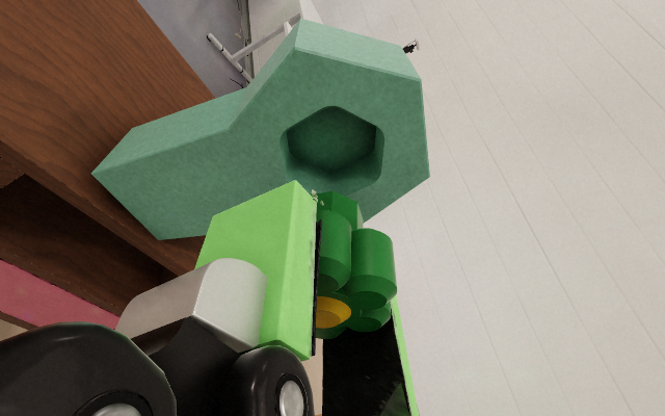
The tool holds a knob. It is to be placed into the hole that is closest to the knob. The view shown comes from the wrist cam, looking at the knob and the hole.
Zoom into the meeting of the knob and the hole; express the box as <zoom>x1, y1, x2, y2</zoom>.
<zoom>170, 0, 520, 350</zoom>
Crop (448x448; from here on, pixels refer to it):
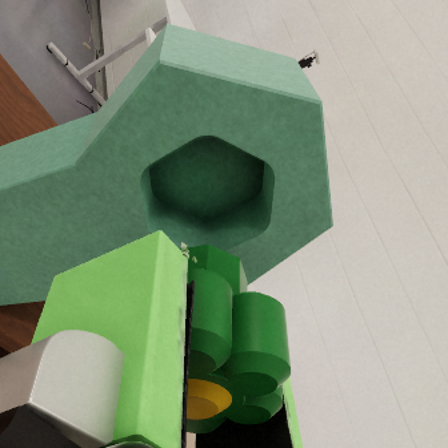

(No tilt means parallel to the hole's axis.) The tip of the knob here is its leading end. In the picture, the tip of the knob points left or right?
right

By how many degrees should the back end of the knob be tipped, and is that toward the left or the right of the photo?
5°, toward the right.

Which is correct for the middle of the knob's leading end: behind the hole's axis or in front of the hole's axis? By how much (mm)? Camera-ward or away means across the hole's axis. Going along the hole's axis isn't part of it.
behind, 0.4 mm

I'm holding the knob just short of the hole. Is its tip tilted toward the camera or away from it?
Toward the camera.
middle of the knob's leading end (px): (203, 275)
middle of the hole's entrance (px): (208, 202)
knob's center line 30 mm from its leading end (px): (193, 388)
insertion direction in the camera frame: [-0.03, -0.68, 0.73]
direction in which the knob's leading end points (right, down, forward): [0.06, -0.72, 0.69]
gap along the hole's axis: 30.9 mm
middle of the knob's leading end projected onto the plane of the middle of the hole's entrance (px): (202, 204)
